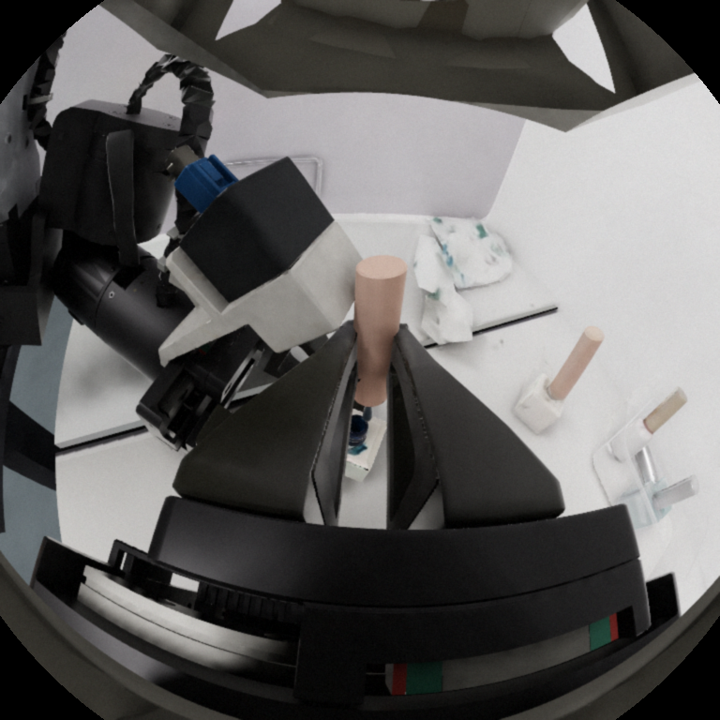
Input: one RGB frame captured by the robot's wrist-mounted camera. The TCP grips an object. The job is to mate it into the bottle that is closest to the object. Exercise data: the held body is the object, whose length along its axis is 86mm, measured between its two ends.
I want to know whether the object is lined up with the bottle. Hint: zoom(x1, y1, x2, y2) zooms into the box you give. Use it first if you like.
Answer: zoom(310, 370, 410, 470)
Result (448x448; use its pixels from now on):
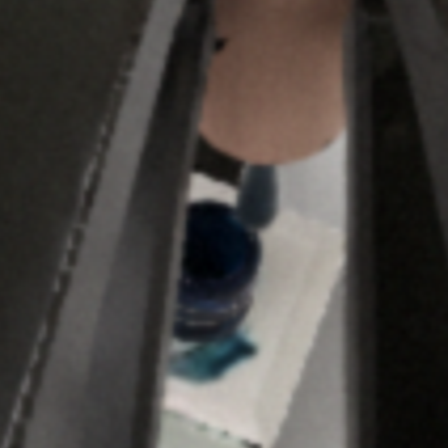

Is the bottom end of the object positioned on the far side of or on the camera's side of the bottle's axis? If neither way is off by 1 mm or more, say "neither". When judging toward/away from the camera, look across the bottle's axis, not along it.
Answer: Far side

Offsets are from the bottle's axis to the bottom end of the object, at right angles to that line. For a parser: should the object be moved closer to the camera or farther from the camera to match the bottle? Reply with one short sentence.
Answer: It should be moved closer to the camera.
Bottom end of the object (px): [256, 218]
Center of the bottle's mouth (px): [210, 244]
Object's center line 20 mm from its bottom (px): [266, 120]
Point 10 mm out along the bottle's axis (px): [225, 205]
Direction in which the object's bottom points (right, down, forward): [-0.03, 0.62, 0.79]
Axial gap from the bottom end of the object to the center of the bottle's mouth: 1.6 mm
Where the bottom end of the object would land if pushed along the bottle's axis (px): [254, 224]
